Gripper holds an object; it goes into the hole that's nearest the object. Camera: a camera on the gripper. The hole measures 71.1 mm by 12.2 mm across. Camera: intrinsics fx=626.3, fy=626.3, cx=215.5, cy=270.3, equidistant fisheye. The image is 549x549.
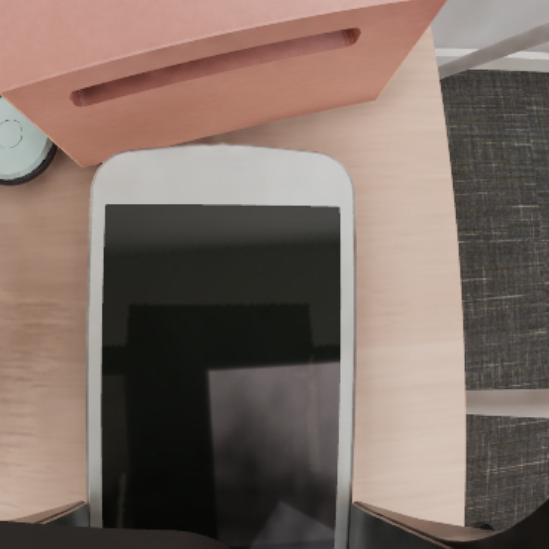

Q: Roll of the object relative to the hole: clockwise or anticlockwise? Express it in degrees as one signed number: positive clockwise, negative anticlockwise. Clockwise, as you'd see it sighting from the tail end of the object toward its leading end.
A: 1

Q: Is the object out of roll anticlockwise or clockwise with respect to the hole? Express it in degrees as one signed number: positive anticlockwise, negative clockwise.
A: -1

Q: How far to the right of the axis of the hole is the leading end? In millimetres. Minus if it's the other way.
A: -3

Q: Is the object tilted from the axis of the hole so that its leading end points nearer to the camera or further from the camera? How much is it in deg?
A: further, 3 degrees
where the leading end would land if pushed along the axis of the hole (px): [209, 90]
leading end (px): [223, 144]

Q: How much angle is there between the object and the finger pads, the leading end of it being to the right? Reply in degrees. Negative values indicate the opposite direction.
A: 1
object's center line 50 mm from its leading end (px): [221, 340]
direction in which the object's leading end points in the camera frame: [0.01, -1.00, 0.09]
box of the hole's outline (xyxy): [70, 28, 360, 104]

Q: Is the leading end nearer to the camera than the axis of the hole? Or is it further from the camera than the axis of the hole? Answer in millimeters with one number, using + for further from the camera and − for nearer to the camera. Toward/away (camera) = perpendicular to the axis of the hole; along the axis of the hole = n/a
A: 17

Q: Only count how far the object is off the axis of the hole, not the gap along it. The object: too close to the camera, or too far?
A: Too far
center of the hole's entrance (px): [216, 64]

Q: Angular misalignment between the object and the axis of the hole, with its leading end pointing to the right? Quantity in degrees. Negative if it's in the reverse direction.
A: 14
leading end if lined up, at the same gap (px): [231, 124]
